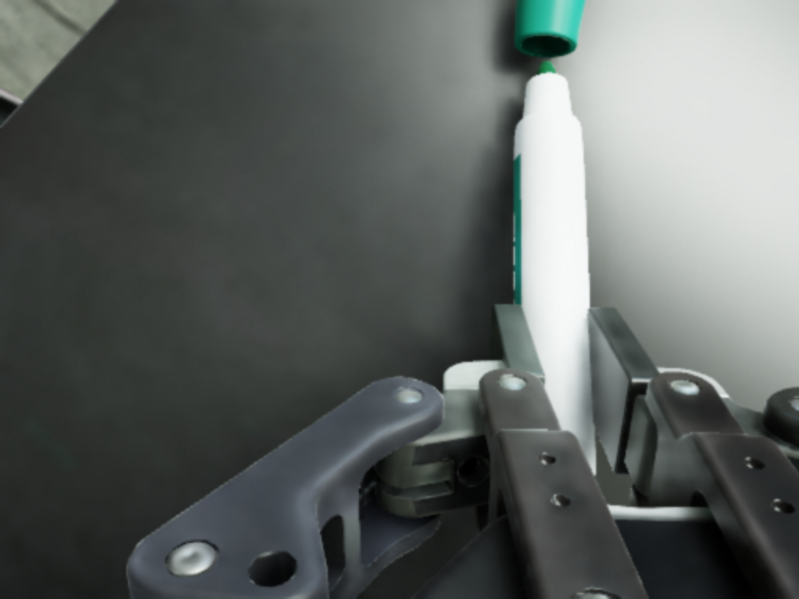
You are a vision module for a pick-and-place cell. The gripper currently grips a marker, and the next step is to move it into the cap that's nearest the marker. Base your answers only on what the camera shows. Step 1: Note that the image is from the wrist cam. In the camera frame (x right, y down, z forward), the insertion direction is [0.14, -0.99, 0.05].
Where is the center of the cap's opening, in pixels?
(545, 46)

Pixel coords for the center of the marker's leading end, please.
(546, 63)

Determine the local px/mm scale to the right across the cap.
3.8

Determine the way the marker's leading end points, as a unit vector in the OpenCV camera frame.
[0.05, -0.94, 0.34]

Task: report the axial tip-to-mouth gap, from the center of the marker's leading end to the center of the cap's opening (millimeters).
2.7

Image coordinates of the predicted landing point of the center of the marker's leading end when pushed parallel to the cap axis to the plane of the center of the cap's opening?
(547, 54)

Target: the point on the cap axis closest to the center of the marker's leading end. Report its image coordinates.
(543, 56)

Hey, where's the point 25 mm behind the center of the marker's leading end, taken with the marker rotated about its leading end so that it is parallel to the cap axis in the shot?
(533, 152)

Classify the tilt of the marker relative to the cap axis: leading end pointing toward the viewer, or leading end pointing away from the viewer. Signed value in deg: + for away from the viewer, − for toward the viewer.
+17

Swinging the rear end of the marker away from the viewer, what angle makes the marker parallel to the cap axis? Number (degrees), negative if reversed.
+17

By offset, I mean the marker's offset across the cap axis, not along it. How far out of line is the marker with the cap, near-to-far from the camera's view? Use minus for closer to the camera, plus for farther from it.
+5.1 mm

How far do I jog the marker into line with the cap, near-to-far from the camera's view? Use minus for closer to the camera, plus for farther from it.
-5.1 mm

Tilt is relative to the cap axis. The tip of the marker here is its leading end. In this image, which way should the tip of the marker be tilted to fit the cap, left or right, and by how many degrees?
Right, 7 degrees

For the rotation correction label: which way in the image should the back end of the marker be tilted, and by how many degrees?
Left, 7°

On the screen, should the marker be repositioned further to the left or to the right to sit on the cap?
It should be repositioned further to the left.

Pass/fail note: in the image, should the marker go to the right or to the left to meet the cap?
To the left

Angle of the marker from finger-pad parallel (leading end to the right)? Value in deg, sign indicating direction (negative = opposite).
+1

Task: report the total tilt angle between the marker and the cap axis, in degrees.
18

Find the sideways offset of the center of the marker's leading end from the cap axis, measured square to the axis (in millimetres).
5.2
